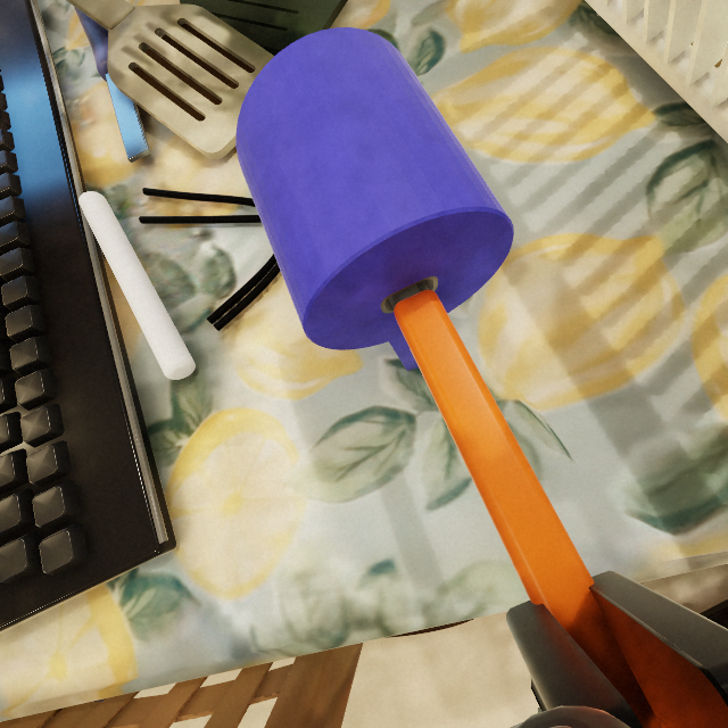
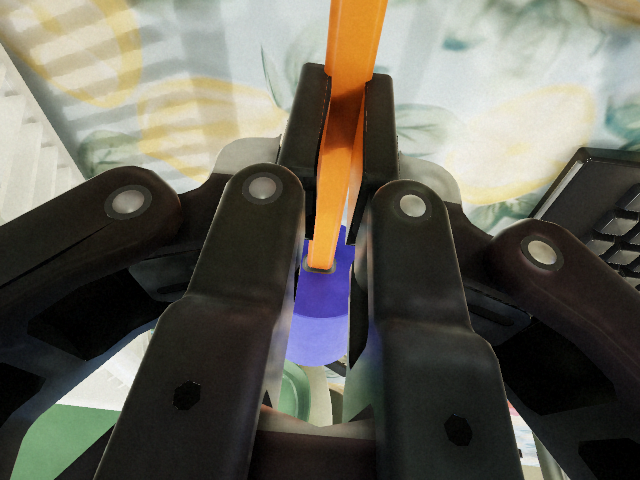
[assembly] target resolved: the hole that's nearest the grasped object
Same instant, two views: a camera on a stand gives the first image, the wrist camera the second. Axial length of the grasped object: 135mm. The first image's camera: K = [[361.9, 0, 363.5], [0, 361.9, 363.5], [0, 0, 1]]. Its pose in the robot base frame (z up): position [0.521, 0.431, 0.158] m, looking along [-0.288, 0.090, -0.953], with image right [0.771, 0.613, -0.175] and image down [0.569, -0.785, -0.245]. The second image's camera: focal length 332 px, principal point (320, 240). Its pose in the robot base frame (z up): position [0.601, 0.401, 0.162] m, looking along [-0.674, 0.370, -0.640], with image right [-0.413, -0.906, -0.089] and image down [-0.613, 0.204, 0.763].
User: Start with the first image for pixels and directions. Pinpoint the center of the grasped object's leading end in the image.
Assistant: (412, 299)
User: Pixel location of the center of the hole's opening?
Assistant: (409, 295)
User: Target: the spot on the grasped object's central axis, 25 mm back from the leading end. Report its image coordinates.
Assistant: (459, 391)
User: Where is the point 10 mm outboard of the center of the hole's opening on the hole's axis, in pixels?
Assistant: (426, 330)
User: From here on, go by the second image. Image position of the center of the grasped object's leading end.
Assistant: (319, 263)
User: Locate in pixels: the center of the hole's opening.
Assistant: (319, 263)
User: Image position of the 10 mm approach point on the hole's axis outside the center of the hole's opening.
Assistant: (321, 249)
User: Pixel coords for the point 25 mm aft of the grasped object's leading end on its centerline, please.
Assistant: (324, 230)
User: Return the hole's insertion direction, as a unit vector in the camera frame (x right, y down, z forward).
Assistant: [-0.08, 0.64, 0.77]
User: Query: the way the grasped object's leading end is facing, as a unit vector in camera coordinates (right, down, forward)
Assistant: [-0.08, 0.57, 0.82]
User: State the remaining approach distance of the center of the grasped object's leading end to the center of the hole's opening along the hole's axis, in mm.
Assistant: 1.8 mm
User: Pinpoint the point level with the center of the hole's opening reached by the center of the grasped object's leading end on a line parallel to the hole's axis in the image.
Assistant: (319, 266)
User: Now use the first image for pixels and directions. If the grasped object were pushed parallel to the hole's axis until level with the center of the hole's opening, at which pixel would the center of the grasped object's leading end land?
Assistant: (408, 293)
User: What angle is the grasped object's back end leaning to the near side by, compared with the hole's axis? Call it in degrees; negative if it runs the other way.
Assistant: 4.7
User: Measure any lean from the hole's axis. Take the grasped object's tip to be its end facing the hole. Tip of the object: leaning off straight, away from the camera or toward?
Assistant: Away
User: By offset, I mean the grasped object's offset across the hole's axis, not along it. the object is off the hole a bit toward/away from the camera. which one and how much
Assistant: toward, 1.5 mm
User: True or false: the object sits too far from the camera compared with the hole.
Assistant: False
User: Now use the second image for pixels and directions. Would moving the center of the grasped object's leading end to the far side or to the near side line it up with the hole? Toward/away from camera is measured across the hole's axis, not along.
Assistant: far side
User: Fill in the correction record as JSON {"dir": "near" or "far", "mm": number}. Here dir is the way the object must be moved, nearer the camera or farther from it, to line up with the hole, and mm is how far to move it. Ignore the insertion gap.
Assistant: {"dir": "far", "mm": 1.5}
